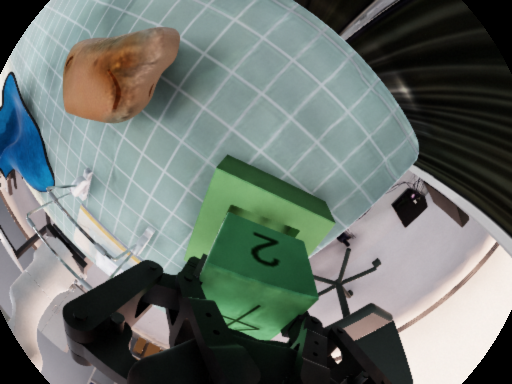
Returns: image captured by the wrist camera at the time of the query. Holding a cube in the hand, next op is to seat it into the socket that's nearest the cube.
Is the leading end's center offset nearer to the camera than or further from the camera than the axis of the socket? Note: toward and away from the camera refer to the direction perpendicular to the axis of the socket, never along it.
nearer

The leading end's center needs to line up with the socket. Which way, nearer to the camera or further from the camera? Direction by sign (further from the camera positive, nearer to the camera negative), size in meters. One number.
+0.0135

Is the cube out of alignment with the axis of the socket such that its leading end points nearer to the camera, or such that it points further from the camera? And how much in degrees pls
6° further

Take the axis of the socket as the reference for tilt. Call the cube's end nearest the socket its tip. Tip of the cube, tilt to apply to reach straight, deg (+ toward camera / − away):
6°

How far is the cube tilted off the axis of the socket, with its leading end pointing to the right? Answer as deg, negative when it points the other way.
0

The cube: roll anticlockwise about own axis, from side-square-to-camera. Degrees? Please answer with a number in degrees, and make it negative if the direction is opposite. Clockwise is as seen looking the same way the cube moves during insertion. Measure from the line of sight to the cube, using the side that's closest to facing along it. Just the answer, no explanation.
-19
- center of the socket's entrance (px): (250, 244)
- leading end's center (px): (248, 257)
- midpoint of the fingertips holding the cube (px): (244, 284)
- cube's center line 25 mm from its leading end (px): (246, 276)
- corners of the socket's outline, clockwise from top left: (232, 201), (300, 230), (264, 276), (207, 254)
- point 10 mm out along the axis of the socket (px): (249, 250)
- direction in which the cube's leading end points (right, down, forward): [0.06, -0.33, 0.94]
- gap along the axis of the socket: 0.0330 m
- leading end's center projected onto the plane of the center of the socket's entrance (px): (252, 234)
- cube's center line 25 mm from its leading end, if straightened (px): (245, 279)
